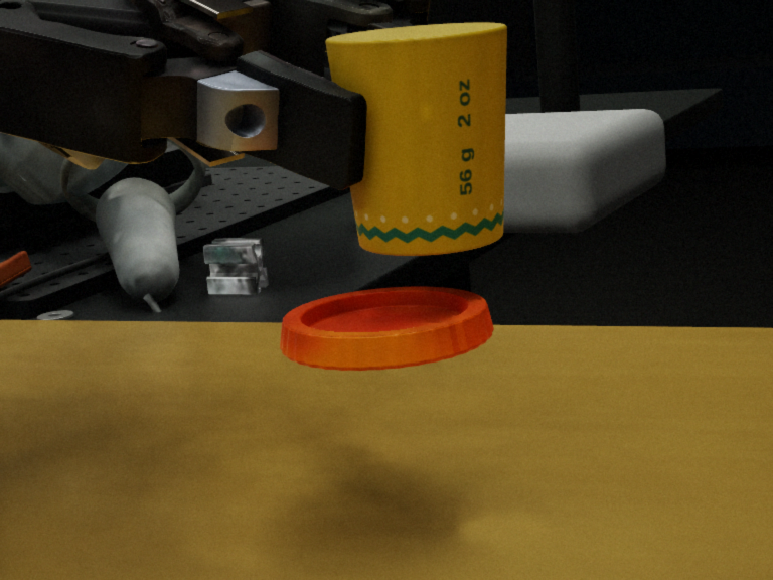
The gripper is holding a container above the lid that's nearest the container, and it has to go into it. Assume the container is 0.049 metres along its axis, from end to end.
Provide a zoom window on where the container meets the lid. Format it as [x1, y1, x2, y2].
[210, 0, 660, 450]
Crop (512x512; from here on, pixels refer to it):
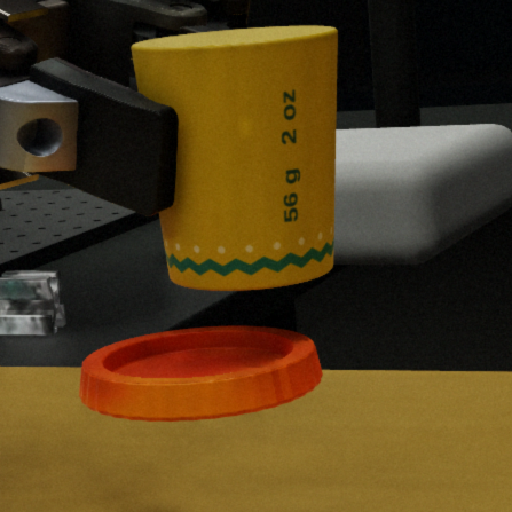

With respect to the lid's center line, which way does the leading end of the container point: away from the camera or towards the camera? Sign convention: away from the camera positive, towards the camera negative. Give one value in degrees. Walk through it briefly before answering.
If it were straight, the container would be seen about 79° from end-on
It's seen about 78° from end-on
Its back end leans 79 - 78 = 1° towards the camera, so its leading end points away from the camera
Answer: 1

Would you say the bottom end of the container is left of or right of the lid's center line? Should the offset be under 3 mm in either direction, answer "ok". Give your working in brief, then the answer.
Leading end at [251, 272], lid at [197, 352]
Gap along the axis ≈ 13.7 mm
Pushed straight in, it lands at [256, 335]
Its miss has a component of 59.9 px right
Scale that way ≈ 4.79 px/mm
Offset = 59.9 / 4.79 = 12.5 mm
Answer: right

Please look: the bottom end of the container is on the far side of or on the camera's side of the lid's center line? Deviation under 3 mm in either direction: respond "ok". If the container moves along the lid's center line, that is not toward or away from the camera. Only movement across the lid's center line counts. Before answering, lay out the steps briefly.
Leading end at [251, 272], lid at [197, 352]
Gap along the axis ≈ 13.7 mm
Pushed straight in, it lands at [256, 335]
Its miss has a component of 11.9 px away from the camera
Scale that way ≈ 1.1 px/mm
Offset = 11.9 / 1.1 = 10.8 mm
Answer: far side
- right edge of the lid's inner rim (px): [293, 344]
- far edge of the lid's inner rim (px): [197, 331]
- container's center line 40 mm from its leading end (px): [237, 80]
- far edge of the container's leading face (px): [248, 255]
